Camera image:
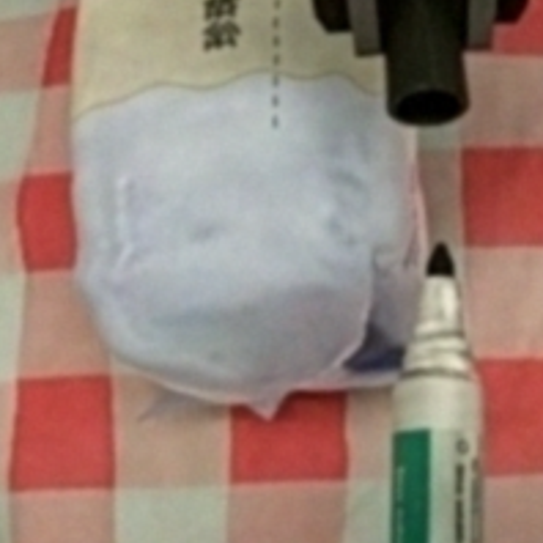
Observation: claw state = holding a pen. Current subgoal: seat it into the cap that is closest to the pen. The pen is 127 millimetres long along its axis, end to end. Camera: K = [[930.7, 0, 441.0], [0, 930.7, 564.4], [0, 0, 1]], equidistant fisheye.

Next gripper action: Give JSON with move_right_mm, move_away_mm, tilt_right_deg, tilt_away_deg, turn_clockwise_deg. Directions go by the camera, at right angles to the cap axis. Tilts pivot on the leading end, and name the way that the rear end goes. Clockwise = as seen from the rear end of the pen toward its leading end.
{"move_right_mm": -0.2, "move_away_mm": 3.0, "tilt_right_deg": 5, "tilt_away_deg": 0, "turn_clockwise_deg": 0}
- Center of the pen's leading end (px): [440, 243]
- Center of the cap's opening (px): [428, 107]
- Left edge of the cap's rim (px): [395, 110]
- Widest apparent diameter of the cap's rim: 66 px
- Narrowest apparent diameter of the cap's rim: 32 px
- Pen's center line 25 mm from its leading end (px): [438, 377]
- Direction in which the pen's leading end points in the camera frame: [0.01, -1.00, 0.03]
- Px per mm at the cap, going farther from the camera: 2.5
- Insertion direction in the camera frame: [-0.08, -1.00, 0.03]
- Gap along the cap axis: 30.3 mm
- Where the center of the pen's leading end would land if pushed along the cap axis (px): [428, 100]
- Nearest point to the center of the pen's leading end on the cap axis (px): [440, 249]
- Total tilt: 5°
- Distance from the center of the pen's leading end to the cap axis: 3.0 mm
